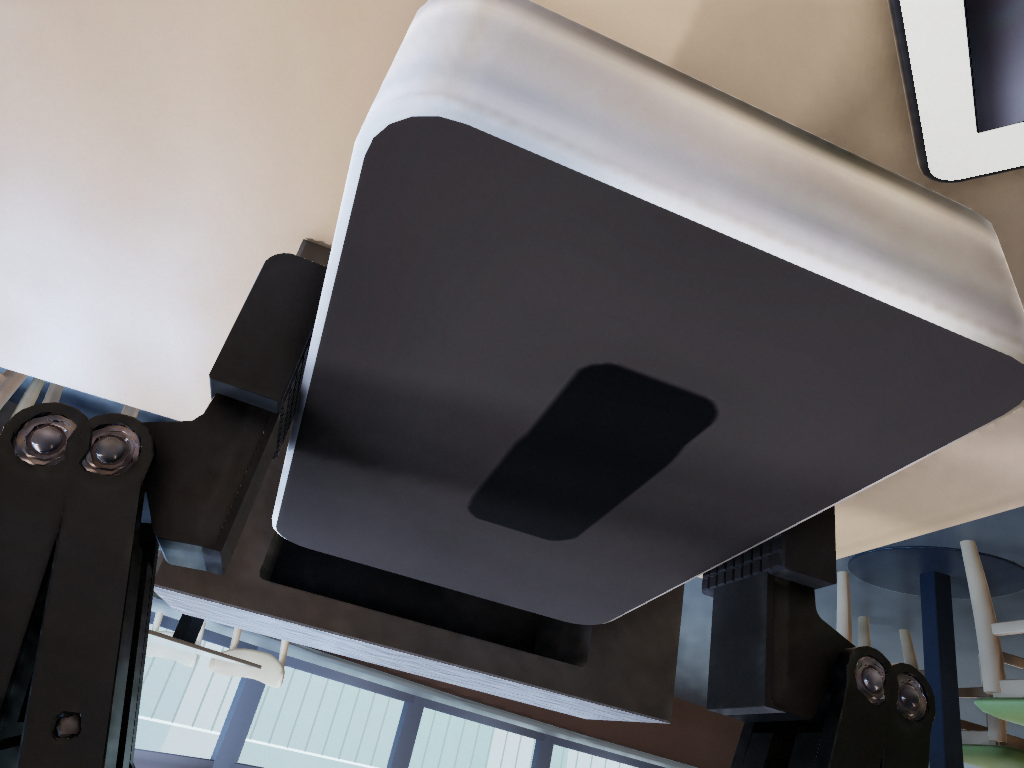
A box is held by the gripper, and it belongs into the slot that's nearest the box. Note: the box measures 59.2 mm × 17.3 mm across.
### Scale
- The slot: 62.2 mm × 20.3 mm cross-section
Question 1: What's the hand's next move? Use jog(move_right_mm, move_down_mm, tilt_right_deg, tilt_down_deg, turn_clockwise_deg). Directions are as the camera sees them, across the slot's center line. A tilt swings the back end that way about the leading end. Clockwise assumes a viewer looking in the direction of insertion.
jog(0.8, 3.5, -4, 8, 0)
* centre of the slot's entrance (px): (442, 569)
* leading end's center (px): (449, 540)
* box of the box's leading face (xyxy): [282, 452, 591, 628]
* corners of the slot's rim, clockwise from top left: (298, 470), (602, 562), (585, 668), (257, 578)
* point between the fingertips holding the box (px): (545, 407)
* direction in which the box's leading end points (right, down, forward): [-0.35, 0.51, 0.79]
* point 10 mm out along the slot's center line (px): (454, 560)

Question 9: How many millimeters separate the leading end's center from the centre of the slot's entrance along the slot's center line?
Can't tell exactly from nearly end-on: about 7 to 21 mm. A side view would help.
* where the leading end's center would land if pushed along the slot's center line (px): (439, 550)
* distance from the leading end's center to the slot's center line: 3.6 mm
